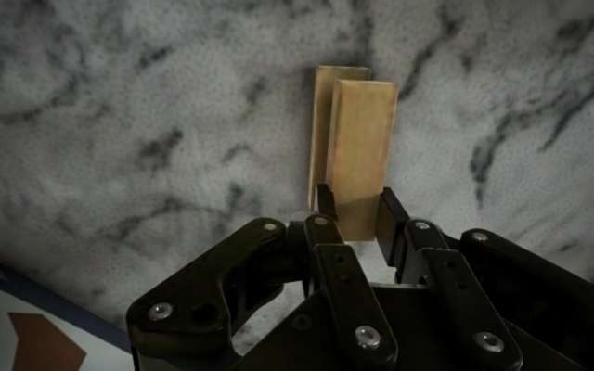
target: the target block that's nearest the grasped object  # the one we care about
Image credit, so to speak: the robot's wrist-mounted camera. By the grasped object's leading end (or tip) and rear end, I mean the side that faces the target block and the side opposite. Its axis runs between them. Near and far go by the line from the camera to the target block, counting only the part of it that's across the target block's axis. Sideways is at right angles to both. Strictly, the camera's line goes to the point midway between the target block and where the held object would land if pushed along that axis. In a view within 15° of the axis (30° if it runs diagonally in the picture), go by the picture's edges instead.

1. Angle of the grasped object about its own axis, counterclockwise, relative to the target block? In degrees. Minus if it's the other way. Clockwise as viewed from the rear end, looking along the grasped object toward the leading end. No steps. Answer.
-1
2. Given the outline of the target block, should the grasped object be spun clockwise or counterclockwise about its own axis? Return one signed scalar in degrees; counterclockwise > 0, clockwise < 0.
+1
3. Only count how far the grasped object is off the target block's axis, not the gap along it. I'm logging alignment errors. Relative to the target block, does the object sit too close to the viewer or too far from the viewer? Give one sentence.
It sits too far from the viewer.
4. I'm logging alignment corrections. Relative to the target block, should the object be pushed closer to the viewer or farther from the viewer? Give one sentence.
It should be pushed closer to the viewer.
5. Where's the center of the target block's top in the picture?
(338, 145)
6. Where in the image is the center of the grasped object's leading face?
(351, 159)
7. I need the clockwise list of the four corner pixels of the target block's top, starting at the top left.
(317, 66), (371, 68), (355, 212), (309, 212)
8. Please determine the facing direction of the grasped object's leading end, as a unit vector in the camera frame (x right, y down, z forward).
[-0.10, -0.37, 0.92]
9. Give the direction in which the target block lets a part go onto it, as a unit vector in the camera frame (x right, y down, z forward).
[-0.04, -0.38, 0.92]
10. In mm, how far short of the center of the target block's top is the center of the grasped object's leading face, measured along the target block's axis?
8.2 mm
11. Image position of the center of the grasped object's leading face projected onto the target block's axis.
(340, 150)
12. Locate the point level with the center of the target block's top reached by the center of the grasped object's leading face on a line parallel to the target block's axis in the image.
(348, 154)
